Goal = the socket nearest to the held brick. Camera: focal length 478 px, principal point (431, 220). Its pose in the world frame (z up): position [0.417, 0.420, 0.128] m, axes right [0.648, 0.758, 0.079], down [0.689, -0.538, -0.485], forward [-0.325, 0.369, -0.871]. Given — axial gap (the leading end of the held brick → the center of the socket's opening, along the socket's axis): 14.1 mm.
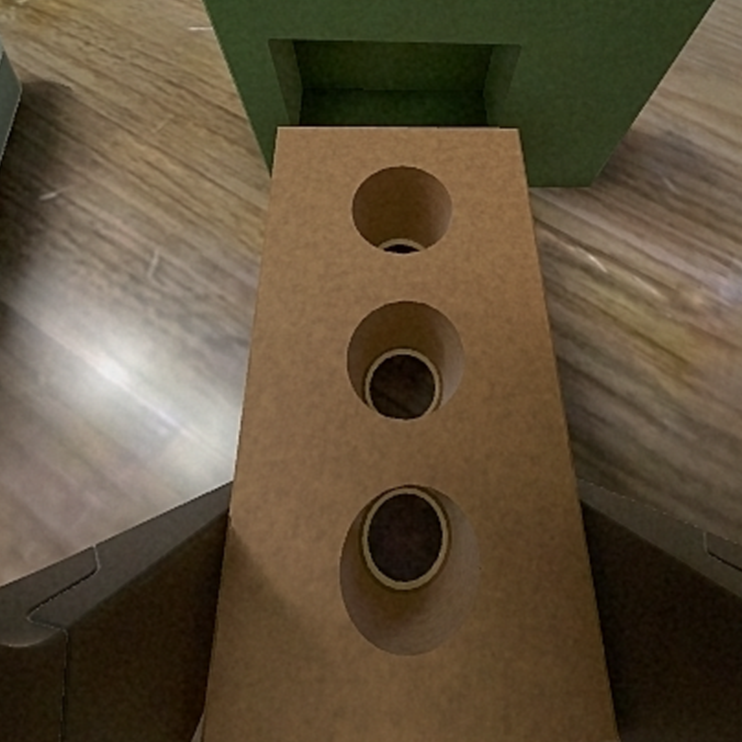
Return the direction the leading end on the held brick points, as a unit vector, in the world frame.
[-0.79, 0.61, 0.03]
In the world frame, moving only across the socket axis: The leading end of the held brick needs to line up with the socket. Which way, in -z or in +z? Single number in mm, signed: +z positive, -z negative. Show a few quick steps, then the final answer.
Move right ≈ -0.4 mm, along [0.61, 0.79, 0.03]
Move away from the camera ≈ -8.8 mm, along [0.02, 0.03, -1.00]
z: -0.4 × 0.03 + -8.8 × -1.0 = 8.8 mm
Answer: 8.8
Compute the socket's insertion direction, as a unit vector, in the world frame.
[-0.79, 0.61, 0.00]
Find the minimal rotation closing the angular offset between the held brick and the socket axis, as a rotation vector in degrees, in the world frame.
[-1, -1, 0]
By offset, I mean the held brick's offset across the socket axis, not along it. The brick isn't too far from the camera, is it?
Yes, it is.
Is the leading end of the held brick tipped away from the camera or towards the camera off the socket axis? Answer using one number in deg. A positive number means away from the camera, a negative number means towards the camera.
-1
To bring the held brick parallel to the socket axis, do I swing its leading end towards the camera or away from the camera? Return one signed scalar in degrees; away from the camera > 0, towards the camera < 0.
1
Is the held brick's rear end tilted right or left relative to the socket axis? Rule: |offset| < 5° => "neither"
neither
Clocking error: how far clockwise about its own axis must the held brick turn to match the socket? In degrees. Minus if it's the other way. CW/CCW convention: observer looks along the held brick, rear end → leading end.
0
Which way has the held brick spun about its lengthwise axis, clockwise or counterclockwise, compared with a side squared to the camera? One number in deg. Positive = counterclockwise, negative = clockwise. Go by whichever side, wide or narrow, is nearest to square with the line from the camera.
-1
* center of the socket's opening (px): (396, 102)
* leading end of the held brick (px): (399, 170)
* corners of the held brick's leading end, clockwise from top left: (277, 124), (518, 126), (490, 203), (304, 204)
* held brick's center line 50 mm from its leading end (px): (404, 381)
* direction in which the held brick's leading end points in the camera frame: [-0.05, -0.89, 0.46]
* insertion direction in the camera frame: [-0.05, -0.87, 0.48]
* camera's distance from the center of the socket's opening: 12.1 cm
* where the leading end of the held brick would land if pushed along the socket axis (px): (398, 125)
